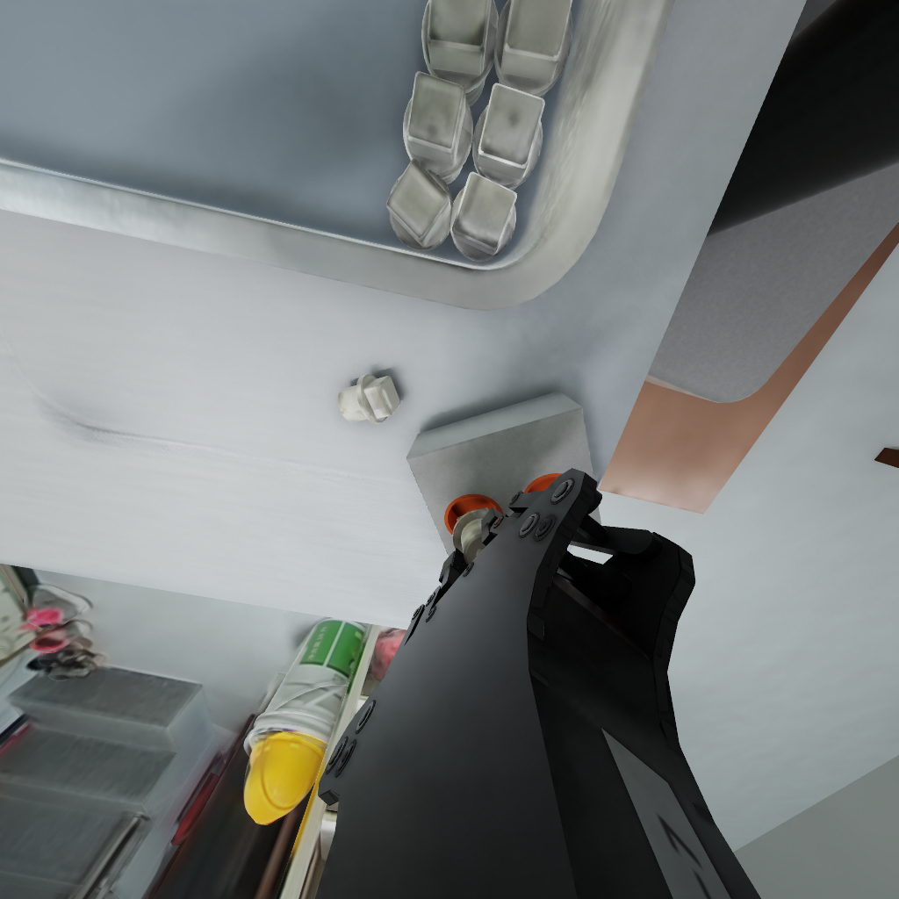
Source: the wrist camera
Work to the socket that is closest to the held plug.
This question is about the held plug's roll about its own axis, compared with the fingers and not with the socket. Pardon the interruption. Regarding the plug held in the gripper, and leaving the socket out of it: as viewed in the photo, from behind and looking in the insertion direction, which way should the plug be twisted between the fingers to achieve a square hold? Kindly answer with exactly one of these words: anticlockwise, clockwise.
anticlockwise

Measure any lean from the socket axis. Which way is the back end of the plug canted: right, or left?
It's canted right.

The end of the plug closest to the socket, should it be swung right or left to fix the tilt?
It should be swung right.

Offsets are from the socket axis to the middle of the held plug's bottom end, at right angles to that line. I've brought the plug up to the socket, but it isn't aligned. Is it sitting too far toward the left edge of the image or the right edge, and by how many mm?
The right edge, 2 mm

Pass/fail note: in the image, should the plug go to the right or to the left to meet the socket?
To the left

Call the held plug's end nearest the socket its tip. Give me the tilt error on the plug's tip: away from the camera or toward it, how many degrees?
Away from the camera, 13.6°

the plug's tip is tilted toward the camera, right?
no
